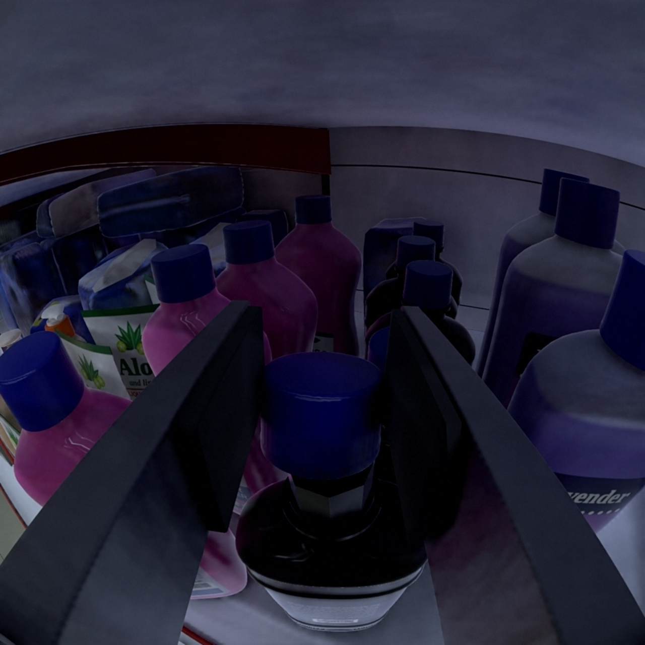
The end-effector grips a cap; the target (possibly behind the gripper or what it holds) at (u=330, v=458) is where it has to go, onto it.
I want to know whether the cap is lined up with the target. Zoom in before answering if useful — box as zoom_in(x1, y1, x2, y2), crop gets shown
zoom_in(220, 320, 460, 560)
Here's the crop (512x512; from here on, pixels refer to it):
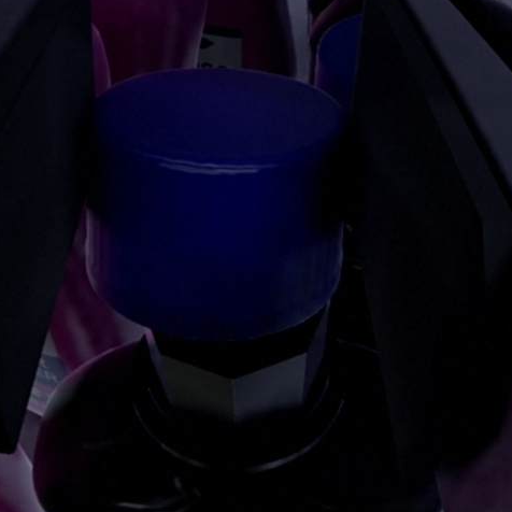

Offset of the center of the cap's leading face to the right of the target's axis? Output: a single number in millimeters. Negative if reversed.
-2

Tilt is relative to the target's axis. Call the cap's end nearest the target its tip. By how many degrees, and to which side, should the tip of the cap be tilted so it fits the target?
5.0° to the right

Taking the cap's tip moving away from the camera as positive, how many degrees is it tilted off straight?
-16.0°

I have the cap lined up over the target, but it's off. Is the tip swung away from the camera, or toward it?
Toward the camera.

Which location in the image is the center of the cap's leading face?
(213, 261)

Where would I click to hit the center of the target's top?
(234, 296)

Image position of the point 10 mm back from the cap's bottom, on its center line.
(216, 184)

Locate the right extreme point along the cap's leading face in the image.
(338, 260)

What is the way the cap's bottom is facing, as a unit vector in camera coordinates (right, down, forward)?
[-0.03, 0.97, 0.23]

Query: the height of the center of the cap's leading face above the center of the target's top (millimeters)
7

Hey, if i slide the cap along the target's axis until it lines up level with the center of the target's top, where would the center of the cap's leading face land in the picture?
(216, 299)
